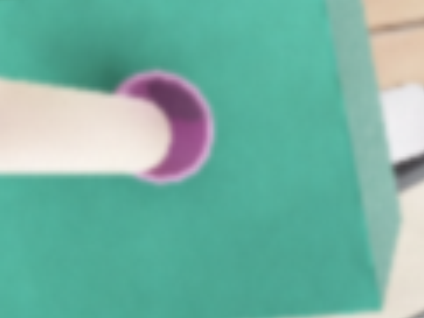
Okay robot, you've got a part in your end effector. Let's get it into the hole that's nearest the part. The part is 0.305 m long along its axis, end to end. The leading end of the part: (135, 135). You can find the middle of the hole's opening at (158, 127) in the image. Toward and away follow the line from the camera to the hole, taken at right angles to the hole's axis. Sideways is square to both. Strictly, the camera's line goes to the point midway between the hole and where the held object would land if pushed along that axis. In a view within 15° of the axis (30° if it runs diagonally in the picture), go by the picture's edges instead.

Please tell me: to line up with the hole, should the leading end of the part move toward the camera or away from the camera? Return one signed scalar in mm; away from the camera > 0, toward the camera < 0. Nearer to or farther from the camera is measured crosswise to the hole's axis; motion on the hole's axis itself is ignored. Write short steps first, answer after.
Leading end at (135, 135), hole at (158, 127)
Gap along the axis ≈ 3.8 mm
Pushed straight in, it lands at (140, 127)
Its miss has a component of 9.5 px away from the camera
Scale that way ≈ 6.33 px/mm
Offset = 9.5 / 6.33 = 1.5 mm
Answer: -1.5
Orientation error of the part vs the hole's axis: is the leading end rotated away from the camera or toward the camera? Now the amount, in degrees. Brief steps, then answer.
Leading end at (135, 135)
50 mm back along its center line: (37, 139)
If it were straight, that would be at (55, 263)
The difference has a component of 86.5 px toward the camera
At about 7.45 px/mm, that's 86.5 / 7.45 = 11.6 mm
Its tail end leans asin(11.6 / 50) = 13° that way, so its leading end points away from the camera
Answer: away, 13 degrees
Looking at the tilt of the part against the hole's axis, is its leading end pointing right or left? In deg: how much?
right, 11 degrees
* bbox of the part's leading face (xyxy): [99, 97, 171, 172]
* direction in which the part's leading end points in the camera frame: [0.30, 0.15, 0.94]
